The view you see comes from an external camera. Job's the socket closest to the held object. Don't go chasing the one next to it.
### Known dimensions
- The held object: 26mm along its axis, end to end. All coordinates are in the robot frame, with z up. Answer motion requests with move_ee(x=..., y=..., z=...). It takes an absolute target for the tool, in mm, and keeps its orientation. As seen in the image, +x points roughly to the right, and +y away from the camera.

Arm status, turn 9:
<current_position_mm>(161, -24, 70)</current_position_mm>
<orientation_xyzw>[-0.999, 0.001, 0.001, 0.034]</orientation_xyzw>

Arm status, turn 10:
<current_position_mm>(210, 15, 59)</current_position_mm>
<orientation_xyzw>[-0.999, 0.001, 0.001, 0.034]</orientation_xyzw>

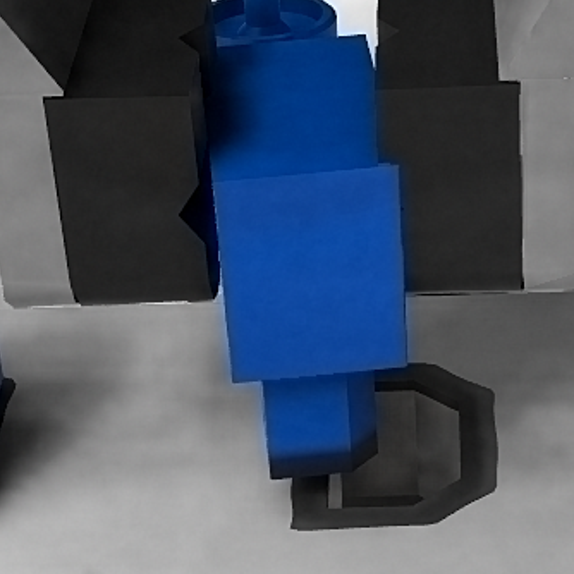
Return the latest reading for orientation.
[-0.999, 0.001, 0.001, 0.034]
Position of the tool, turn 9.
(161, -24, 70)
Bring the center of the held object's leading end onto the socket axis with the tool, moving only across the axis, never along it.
move_ee(x=216, y=15, z=59)
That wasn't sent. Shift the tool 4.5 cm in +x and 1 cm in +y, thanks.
move_ee(x=255, y=25, z=59)
